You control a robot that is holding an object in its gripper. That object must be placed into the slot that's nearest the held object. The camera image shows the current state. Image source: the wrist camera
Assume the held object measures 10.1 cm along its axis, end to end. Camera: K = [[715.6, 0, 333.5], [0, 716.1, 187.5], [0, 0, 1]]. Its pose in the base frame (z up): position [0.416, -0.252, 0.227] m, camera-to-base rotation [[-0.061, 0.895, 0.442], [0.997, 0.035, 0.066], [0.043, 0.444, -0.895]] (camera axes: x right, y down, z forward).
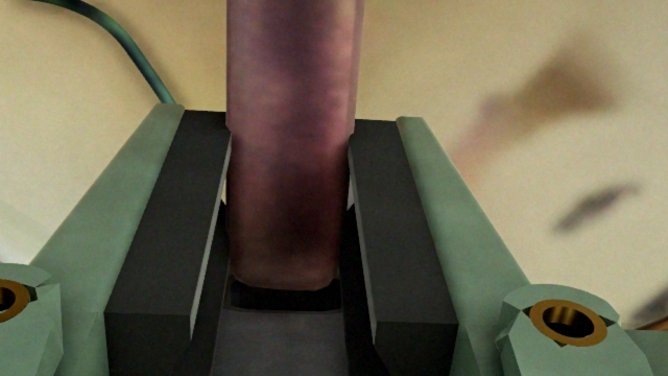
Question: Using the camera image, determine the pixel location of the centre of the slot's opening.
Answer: [288, 292]

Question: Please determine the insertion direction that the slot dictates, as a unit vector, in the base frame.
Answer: [1.00, 0.00, 0.00]

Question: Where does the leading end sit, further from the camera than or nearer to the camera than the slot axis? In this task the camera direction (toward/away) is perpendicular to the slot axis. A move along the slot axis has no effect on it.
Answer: Further

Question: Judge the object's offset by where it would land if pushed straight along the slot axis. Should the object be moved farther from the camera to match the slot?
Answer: No

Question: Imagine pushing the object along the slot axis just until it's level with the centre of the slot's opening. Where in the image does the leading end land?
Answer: [287, 283]

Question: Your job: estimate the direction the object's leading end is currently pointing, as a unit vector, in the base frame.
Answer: [1.00, 0.00, 0.00]

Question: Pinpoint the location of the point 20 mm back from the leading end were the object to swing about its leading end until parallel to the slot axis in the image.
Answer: [291, 170]

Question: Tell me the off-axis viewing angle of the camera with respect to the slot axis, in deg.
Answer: 55

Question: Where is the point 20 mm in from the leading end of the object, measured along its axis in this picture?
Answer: [291, 170]

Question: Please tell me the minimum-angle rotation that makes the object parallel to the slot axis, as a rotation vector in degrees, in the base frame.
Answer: [0, 0, 0]

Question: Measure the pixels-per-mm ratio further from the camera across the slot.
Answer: 3.6

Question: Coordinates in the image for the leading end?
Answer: [287, 282]

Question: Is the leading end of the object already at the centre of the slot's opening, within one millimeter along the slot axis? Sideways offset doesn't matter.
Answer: Yes

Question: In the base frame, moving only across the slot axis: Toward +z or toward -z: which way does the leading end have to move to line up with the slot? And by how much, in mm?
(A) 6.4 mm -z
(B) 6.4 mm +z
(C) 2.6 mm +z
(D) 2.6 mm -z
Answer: C
